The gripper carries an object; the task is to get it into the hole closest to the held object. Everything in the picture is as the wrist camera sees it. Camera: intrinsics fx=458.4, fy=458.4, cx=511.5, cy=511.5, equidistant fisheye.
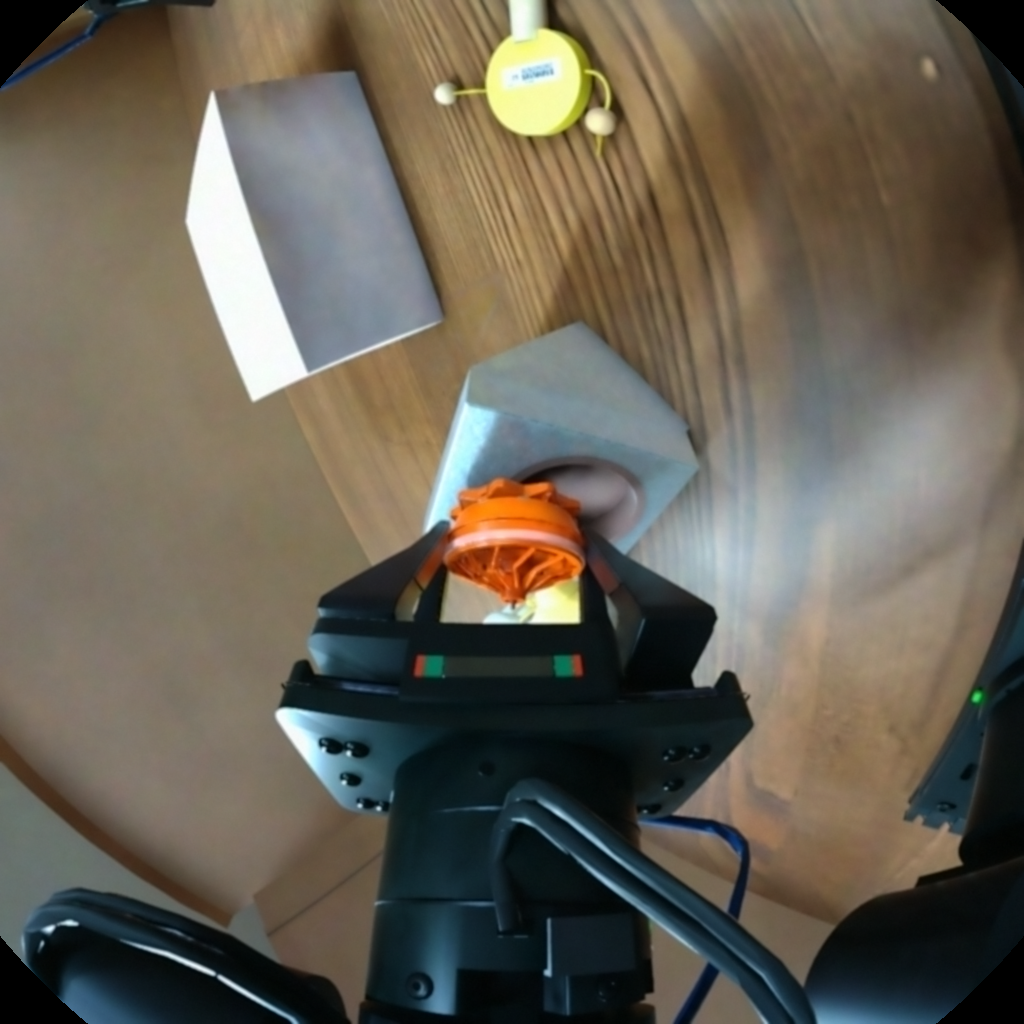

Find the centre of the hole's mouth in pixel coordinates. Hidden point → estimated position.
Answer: x=570, y=511
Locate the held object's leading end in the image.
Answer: x=515, y=511
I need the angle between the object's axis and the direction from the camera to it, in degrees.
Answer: 63.9°
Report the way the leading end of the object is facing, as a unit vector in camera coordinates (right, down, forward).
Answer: [0.03, -0.90, 0.44]
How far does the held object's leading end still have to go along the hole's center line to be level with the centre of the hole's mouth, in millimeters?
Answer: 8 mm
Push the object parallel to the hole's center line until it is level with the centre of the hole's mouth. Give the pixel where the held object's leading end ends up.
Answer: x=515, y=495
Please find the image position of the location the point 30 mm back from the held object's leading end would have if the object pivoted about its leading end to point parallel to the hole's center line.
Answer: x=516, y=577
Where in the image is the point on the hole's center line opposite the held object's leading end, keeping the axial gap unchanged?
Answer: x=572, y=527
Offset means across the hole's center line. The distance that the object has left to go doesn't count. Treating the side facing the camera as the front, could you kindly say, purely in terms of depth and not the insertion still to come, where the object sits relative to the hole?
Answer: In front of it
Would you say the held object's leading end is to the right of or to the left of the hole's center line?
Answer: left
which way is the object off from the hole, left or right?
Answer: left
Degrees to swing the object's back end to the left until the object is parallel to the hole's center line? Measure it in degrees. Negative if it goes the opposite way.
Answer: -2.8
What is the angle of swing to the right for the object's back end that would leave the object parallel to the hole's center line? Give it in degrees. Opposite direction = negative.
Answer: 2.8
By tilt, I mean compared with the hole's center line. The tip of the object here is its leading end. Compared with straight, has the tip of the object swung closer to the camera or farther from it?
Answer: closer
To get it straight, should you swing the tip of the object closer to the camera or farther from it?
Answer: farther
